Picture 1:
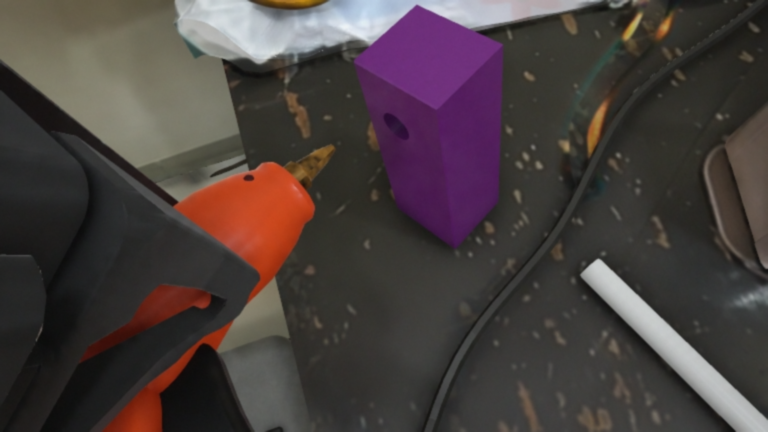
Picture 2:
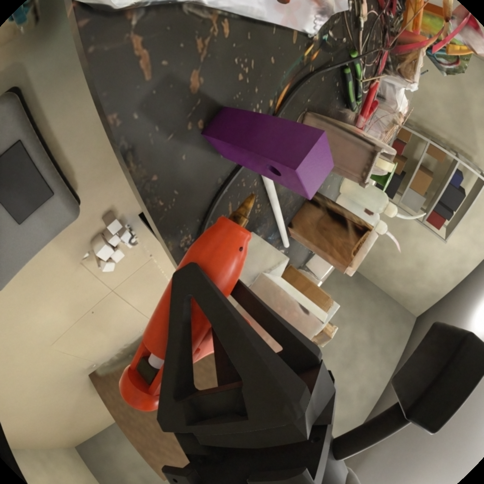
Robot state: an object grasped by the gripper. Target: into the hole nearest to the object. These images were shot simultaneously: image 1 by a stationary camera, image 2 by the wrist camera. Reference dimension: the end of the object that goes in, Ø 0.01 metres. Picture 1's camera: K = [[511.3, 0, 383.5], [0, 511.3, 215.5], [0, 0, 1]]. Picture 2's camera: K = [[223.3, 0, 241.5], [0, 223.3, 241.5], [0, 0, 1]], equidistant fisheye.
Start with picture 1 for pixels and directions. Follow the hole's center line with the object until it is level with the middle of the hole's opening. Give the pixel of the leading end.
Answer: [376, 106]

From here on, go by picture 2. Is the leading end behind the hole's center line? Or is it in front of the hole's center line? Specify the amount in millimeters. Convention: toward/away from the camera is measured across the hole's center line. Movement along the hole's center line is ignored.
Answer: In front, 9.1 mm

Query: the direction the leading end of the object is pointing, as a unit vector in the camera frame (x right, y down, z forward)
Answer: [0.51, -0.86, -0.01]

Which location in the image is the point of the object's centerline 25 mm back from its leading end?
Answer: [230, 233]

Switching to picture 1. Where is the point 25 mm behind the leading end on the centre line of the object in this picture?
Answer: [273, 196]

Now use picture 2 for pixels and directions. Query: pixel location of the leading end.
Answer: [253, 194]

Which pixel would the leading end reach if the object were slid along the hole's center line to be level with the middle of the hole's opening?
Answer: [275, 165]

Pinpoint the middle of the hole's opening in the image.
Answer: [273, 170]

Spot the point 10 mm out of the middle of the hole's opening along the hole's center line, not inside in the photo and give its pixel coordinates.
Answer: [263, 182]

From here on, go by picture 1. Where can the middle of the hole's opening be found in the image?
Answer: [396, 126]

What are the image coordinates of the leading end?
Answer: [332, 147]

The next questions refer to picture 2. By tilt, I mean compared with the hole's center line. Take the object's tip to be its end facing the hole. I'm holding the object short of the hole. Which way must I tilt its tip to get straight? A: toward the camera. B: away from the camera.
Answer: A

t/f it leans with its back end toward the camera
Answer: true

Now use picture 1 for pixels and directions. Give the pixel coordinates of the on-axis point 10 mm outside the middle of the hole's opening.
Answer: [375, 146]

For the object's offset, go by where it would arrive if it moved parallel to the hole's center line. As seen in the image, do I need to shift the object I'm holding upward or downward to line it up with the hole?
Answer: downward

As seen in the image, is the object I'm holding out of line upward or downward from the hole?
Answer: upward

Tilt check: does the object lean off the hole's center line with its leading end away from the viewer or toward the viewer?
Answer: Away

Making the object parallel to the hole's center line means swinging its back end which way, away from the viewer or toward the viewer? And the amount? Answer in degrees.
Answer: Away, 5.8°
